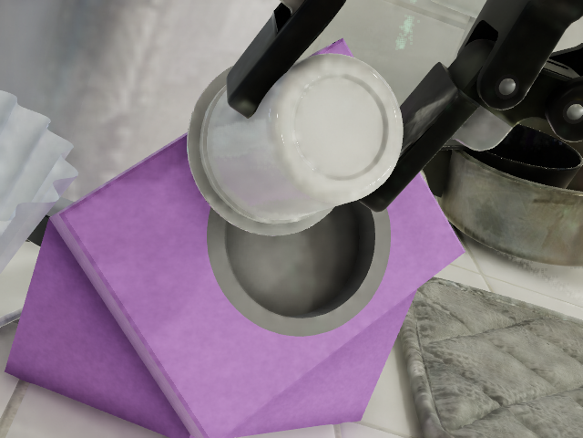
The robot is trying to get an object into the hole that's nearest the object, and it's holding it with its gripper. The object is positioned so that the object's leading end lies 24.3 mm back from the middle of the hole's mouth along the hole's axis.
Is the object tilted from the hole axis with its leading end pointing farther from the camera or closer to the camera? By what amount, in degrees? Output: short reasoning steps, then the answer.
If it were straight, the object would be seen about 21° from end-on
It's seen about 22° from end-on
Its back end leans 22 - 21 = 1° farther from the camera, so its leading end points closer to the camera
Answer: 1° closer

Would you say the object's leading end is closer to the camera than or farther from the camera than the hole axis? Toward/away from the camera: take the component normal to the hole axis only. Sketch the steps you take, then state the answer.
Leading end at (272, 146), hole at (302, 236)
Gap along the axis ≈ 24.3 mm
Pushed straight in, it lands at (244, 155)
Its miss has a component of 42.4 px closer to the camera
Scale that way ≈ 3.06 px/mm
Offset = 42.4 / 3.06 = 13.9 mm
Answer: Closer
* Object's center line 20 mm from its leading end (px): (299, 138)
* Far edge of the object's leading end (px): (350, 133)
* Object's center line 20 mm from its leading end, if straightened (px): (298, 138)
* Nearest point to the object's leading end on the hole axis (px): (334, 234)
